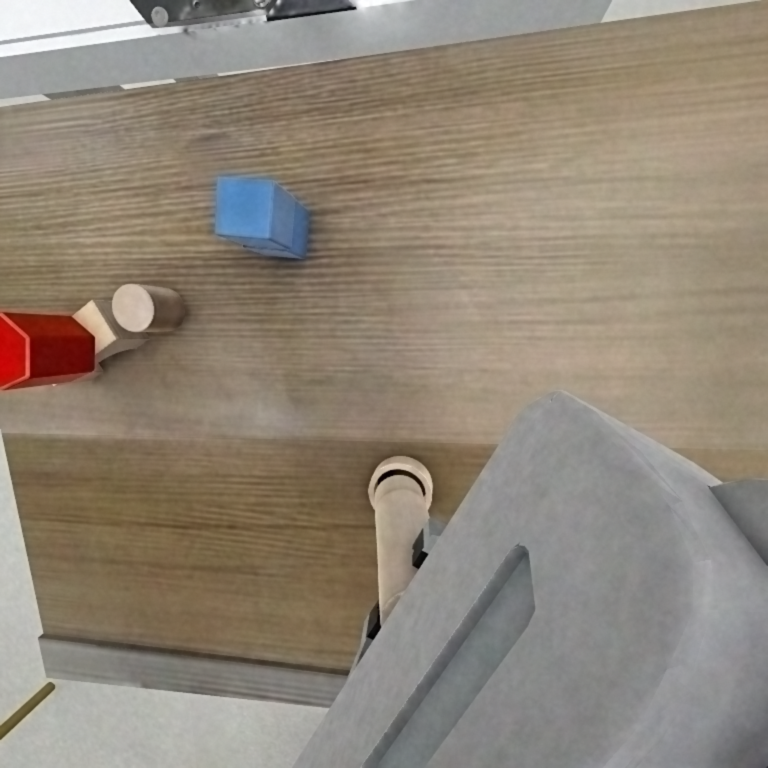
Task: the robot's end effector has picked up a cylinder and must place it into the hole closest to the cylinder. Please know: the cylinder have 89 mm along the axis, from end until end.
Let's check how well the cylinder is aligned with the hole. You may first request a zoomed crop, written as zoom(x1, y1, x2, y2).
zoom(290, 380, 500, 590)
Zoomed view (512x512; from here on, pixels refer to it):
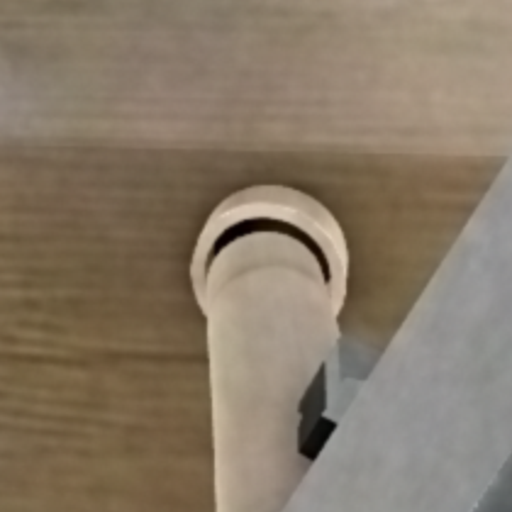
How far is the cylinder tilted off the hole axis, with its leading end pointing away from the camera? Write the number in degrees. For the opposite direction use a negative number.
-2
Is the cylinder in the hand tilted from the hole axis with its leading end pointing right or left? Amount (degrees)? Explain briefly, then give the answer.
Leading end at x=264, y=284
50 mm back along its center line: x=285, y=418
If it were straight, that would be at x=235, y=397
The difference has a component of 54.4 px right
At about 5.13 px/mm, that's 54.4 / 5.13 = 10.6 mm
Its rear end leans asin(10.6 / 50) = 12° that way, so its leading end points left
Answer: 12 degrees left
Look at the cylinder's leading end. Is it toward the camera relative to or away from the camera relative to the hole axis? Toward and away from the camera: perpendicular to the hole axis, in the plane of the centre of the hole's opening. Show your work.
Leading end at x=264, y=284, hole at x=267, y=278
Gap along the axis ≈ 7.5 mm
Pushed straight in, it lands at x=268, y=271
Its miss has a component of 6.9 px toward the camera
Scale that way ≈ 3.61 px/mm
Offset = 6.9 / 3.61 = 1.9 mm
Answer: toward
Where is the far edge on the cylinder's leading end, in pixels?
x=250, y=335
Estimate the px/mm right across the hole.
3.9
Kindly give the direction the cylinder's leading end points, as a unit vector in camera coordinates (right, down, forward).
[-0.04, -0.24, 0.97]
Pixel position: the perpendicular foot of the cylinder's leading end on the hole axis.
x=264, y=291
